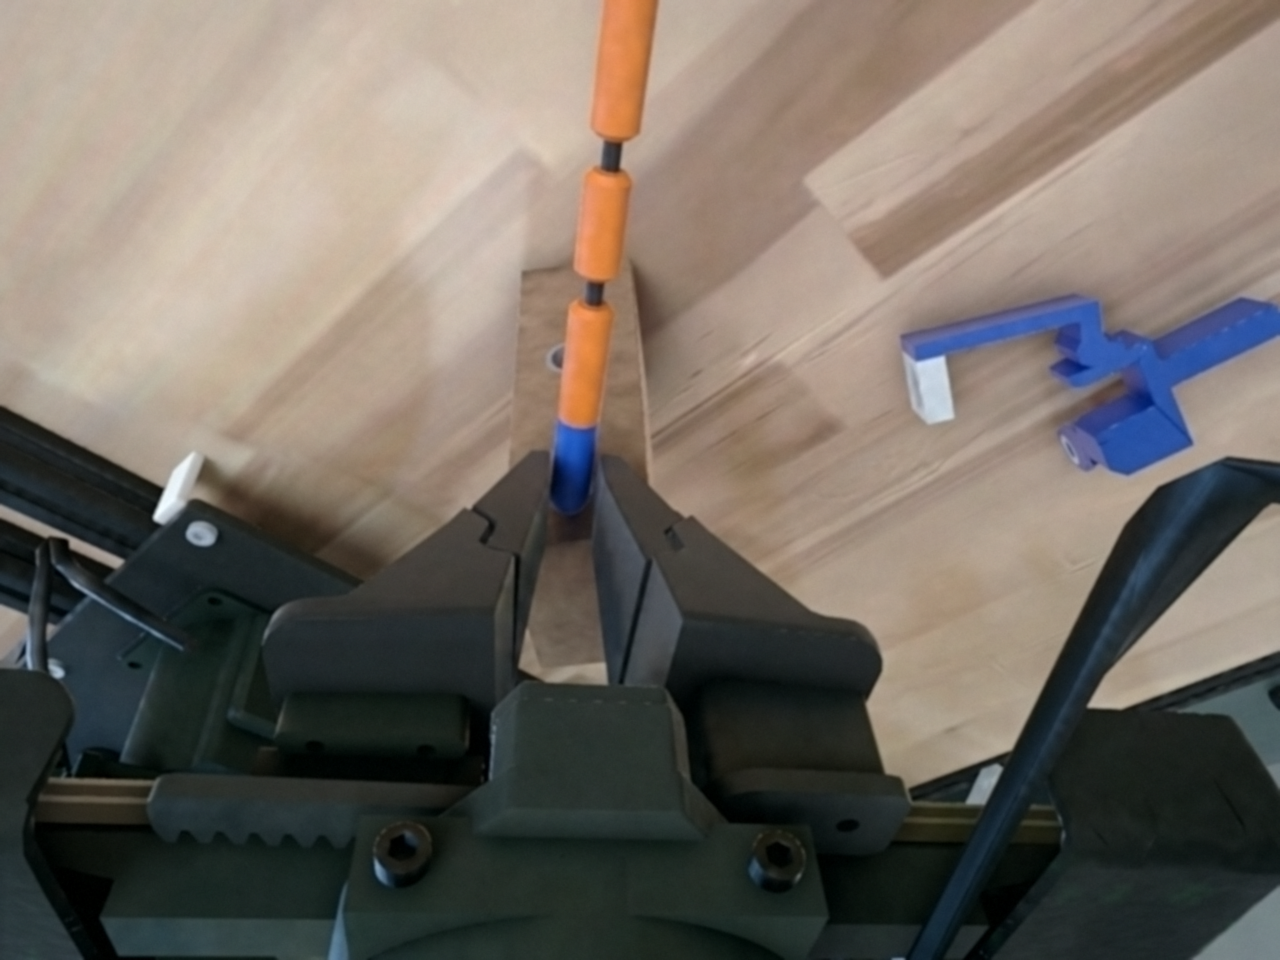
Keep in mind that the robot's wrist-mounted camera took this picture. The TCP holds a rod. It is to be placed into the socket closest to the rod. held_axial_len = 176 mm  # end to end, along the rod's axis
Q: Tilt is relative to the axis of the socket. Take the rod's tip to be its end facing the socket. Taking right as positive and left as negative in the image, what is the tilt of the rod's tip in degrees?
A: -15.3°
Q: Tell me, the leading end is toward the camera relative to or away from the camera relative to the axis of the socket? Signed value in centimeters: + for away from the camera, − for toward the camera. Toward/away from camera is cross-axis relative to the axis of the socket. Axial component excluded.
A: -0.7
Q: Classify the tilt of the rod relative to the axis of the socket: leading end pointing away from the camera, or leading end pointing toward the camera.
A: Toward
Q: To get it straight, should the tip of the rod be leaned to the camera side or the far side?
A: Lean it 5.9° to the far side.
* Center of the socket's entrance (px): (570, 489)
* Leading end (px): (567, 510)
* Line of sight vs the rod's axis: 50.1°
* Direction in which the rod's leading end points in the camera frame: [-0.14, 0.78, 0.61]
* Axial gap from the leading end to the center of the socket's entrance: 0.1 cm
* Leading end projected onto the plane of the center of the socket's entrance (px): (568, 513)
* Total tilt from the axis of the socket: 16.3°
